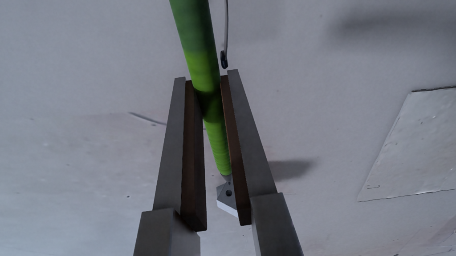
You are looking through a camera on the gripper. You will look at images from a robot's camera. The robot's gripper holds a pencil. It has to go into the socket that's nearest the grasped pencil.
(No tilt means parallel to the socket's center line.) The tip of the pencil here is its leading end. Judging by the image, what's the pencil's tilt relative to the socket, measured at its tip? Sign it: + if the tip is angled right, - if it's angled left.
4.7°

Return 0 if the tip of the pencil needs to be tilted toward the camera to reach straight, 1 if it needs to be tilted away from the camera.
1

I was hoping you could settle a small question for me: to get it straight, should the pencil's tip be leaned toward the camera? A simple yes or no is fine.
No

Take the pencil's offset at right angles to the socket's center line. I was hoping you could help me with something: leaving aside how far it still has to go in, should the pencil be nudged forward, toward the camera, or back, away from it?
back
